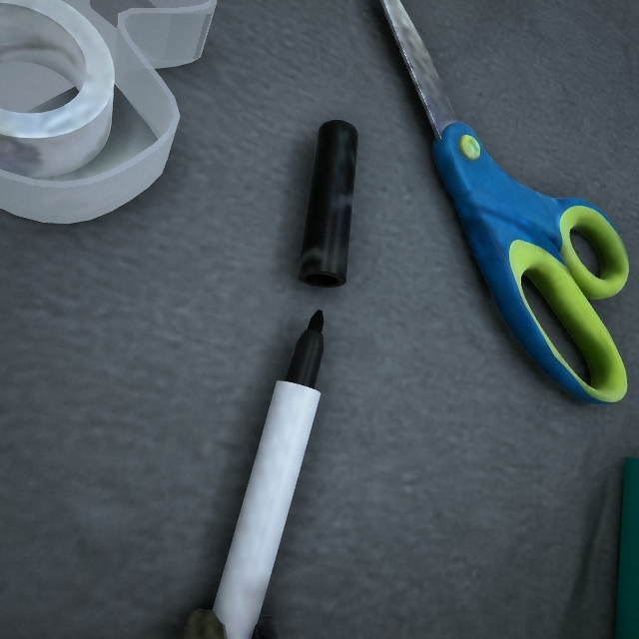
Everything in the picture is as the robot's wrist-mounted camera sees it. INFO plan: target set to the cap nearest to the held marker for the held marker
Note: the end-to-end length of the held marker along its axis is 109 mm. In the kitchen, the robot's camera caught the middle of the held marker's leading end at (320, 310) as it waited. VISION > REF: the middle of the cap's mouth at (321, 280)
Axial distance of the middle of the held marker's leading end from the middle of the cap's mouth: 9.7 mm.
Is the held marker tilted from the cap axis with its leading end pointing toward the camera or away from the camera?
away
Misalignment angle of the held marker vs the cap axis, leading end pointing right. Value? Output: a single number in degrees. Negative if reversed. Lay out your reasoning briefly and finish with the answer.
Leading end at (320, 310)
50 mm back along its center line: (270, 490)
If it were straight, that would be at (300, 494)
The difference has a component of 29.9 px left
At about 3.87 px/mm, that's 29.9 / 3.87 = 7.7 mm
Its rear end leans asin(7.7 / 50) = 9° that way, so its leading end points right
Final answer: 9
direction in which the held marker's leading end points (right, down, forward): [0.25, -0.92, 0.28]
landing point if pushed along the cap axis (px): (323, 278)
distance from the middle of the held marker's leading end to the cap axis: 1.9 mm
